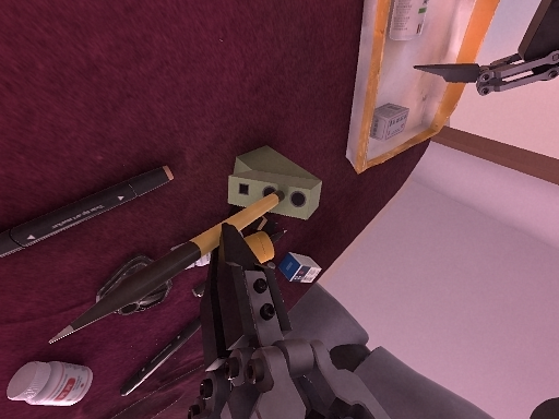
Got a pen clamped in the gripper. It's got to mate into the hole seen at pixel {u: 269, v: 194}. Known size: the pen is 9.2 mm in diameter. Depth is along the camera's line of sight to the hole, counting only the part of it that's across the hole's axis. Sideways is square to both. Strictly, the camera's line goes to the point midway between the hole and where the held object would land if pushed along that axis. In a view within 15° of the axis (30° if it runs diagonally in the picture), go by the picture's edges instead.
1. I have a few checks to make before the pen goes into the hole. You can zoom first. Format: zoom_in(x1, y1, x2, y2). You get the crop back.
zoom_in(240, 140, 350, 250)
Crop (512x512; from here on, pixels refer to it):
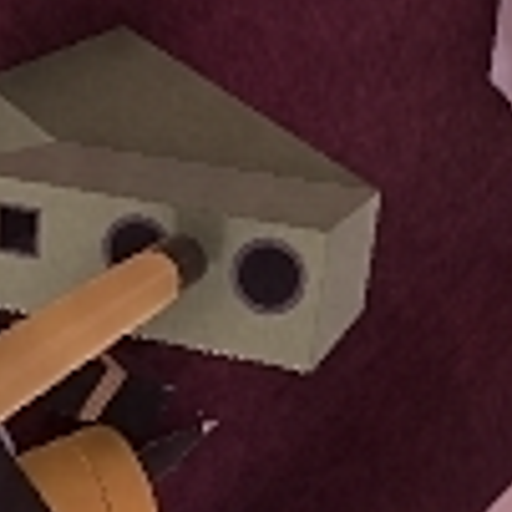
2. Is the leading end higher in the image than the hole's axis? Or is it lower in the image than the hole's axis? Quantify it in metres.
Lower, 0.0046 m
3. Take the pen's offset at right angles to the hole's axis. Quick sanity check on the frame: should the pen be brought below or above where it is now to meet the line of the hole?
Above
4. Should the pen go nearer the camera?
No
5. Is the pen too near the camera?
Yes
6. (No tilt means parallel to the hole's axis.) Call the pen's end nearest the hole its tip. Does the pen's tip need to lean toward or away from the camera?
It needs to lean away from the camera.
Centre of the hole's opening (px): [137, 252]
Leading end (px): [183, 259]
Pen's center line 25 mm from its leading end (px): [114, 303]
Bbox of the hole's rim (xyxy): [109, 222, 166, 282]
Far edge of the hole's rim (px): [113, 265]
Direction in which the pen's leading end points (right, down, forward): [0.41, -0.31, 0.86]
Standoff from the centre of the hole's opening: 0.0006 m
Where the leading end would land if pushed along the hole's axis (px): [185, 258]
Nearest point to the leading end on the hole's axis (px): [136, 253]
